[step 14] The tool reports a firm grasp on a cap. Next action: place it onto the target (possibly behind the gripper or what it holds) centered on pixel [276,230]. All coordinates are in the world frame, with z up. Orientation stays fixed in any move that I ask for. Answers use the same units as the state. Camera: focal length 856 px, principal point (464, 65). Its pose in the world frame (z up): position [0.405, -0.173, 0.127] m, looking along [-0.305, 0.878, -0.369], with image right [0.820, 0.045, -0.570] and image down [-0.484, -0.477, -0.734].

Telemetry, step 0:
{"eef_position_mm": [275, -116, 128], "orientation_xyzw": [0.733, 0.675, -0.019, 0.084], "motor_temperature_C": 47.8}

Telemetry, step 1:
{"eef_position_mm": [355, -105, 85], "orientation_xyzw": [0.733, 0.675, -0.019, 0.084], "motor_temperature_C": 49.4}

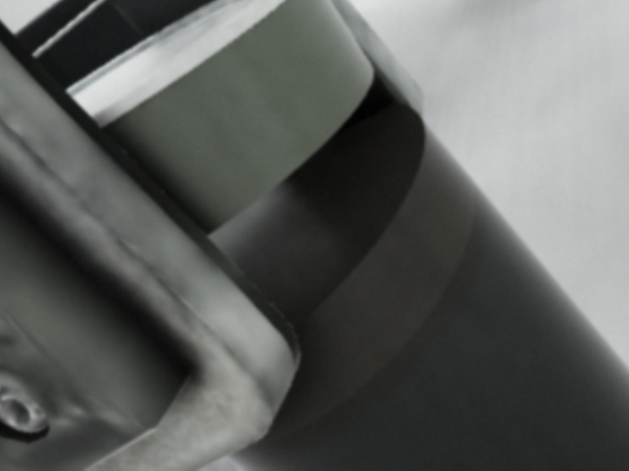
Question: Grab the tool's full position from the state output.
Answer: [355, -105, 85]

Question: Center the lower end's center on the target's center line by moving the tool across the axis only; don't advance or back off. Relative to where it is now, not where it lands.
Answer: [0, 2, 0]

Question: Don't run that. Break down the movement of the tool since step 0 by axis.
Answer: [80, 11, -43]
